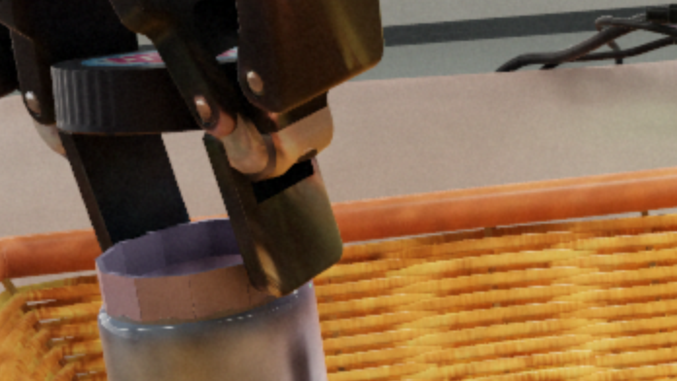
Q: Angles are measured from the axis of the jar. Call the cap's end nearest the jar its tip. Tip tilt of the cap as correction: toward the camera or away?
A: As correction, the tip should be tilted 3° away from the camera.

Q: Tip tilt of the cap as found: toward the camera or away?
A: As found, the tip is tilted 3° toward the camera.

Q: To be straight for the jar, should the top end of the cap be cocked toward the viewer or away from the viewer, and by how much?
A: Toward the viewer, 3°

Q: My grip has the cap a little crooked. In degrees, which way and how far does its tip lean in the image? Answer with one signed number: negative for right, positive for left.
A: 4°

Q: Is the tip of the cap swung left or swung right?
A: It's swung left.
